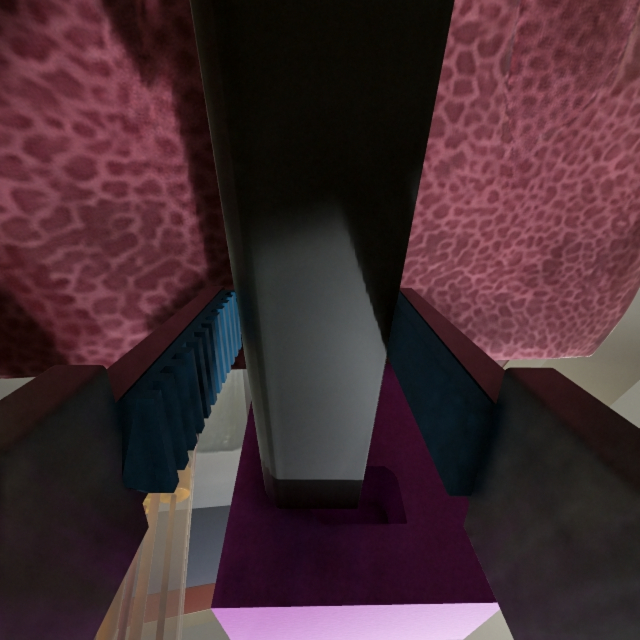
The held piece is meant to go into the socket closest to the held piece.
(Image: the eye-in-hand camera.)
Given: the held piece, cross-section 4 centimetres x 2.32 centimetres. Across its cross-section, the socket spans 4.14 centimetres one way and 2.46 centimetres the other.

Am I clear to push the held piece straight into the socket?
Not yet. Move the held piece 19.3 mm right and 2.5 mm towards the camera. Then push it straight in.

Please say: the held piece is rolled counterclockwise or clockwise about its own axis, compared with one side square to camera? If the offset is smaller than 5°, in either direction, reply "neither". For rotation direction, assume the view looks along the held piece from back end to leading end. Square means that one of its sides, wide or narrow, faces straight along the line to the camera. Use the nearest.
neither

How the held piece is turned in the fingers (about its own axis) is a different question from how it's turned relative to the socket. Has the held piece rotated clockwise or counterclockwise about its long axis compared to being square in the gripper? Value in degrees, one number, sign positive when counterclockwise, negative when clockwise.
0

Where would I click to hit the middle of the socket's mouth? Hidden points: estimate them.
(353, 493)

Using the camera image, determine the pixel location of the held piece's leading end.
(311, 482)

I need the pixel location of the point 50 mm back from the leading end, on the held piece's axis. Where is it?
(311, 410)

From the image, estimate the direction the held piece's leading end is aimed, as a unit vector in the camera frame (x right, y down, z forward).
[-0.02, 0.81, 0.58]

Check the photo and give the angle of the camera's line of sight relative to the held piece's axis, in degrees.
28°

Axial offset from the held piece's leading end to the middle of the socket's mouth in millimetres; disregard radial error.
0.2 mm

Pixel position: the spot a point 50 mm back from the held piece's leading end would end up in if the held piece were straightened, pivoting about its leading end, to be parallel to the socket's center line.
(311, 410)

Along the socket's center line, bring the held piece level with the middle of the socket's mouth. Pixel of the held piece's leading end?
(311, 482)

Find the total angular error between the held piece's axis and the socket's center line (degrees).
0°
